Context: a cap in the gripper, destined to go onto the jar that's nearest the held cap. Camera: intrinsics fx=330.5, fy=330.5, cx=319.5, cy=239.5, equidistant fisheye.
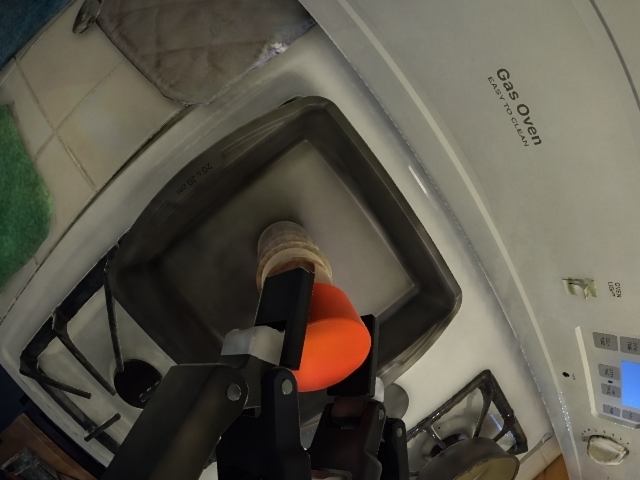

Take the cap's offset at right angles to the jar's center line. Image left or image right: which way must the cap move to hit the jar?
Image right
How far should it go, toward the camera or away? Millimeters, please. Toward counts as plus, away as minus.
+2.3 mm
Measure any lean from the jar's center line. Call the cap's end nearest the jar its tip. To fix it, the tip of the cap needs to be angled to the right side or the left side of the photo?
It needs to be angled to the right side.
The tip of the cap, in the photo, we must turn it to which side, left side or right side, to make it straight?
right
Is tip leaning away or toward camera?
toward
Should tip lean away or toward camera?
away
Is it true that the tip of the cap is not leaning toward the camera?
No
